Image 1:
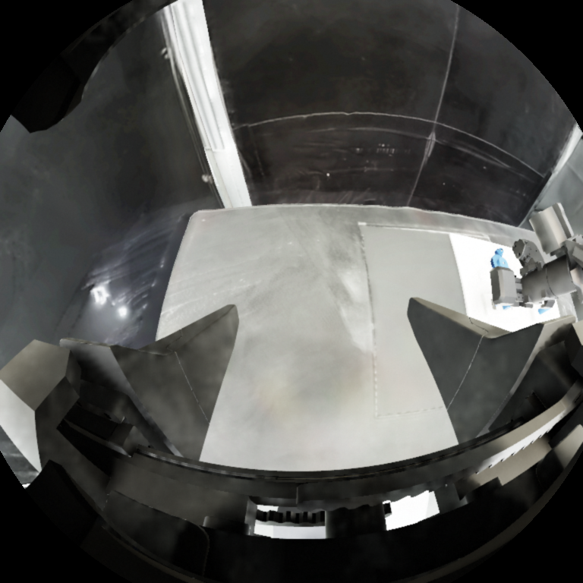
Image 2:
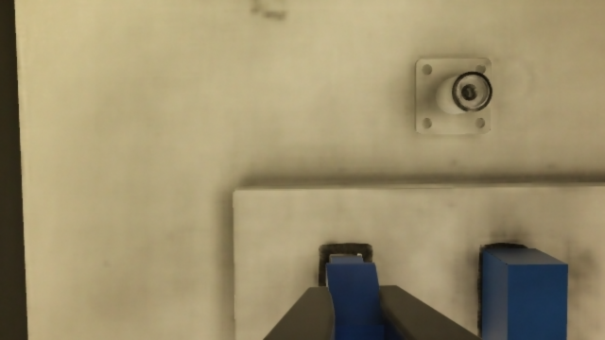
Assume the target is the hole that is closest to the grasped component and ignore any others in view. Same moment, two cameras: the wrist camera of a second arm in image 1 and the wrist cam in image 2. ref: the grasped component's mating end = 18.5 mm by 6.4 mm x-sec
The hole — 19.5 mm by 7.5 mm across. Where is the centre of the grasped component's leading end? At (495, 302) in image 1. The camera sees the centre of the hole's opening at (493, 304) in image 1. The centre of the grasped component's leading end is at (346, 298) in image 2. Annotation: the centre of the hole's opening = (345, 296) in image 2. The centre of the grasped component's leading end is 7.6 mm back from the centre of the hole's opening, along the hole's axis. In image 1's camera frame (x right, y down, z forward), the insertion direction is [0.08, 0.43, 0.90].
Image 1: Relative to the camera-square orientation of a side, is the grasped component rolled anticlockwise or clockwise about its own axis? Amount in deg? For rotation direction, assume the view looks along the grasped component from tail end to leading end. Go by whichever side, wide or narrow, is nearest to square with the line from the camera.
Hard to tell from this view: probably between 39° clockwise and 7° anticlockwise. A closer look or another angle would help.
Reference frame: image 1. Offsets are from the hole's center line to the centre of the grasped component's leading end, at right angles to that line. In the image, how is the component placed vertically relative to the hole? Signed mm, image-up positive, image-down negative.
+2 mm
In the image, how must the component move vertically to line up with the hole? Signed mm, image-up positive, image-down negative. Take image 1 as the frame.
-2 mm
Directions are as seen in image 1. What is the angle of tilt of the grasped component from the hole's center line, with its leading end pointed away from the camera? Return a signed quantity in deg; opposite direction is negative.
2
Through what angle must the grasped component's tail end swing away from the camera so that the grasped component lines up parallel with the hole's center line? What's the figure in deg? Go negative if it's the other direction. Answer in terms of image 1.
2
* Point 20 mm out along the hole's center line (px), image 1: (499, 300)
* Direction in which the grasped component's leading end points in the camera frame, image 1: [0.09, 0.37, 0.92]
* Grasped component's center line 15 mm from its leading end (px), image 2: (352, 325)
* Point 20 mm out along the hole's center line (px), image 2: (354, 325)
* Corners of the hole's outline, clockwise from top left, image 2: (328, 253), (362, 253), (362, 338), (329, 338)
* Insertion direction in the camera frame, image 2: [-0.01, -0.06, 1.00]
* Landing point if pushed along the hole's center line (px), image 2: (343, 288)
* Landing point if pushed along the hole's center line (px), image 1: (493, 303)
